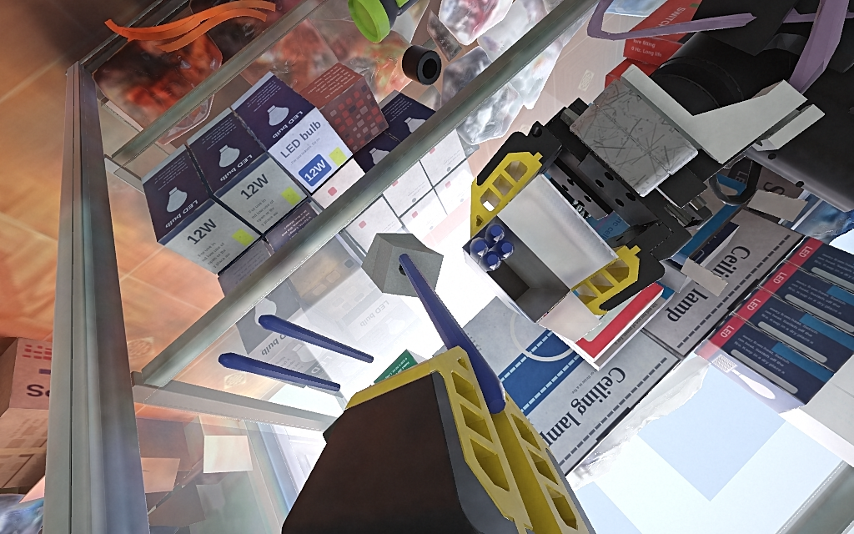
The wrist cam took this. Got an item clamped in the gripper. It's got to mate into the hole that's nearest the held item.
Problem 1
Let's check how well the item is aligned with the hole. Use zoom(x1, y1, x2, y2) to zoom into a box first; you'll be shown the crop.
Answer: zoom(350, 210, 450, 310)
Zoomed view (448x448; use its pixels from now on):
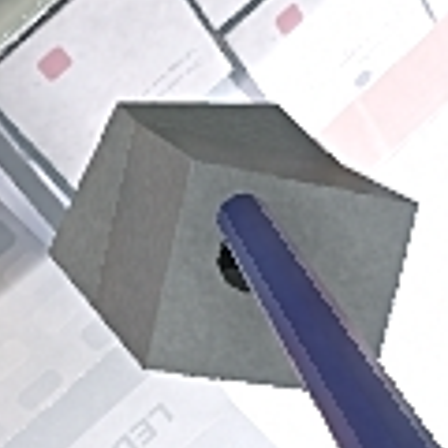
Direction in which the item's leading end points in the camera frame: [-0.26, -0.35, 0.90]
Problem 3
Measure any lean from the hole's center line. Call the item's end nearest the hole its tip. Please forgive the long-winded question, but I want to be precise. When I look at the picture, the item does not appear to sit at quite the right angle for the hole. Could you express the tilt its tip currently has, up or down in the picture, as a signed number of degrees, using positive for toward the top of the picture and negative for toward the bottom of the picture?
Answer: +6°
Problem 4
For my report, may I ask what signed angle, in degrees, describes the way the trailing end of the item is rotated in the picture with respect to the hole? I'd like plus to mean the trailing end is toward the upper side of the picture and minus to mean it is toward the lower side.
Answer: -6°
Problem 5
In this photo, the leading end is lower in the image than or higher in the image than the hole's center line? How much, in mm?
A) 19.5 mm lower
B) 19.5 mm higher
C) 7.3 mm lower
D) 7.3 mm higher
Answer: D
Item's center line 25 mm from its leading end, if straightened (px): (300, 259)
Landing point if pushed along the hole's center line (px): (234, 211)
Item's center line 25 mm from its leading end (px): (282, 280)
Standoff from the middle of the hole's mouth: 4.4 mm
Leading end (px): (243, 218)
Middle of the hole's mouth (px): (253, 257)
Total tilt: 9°
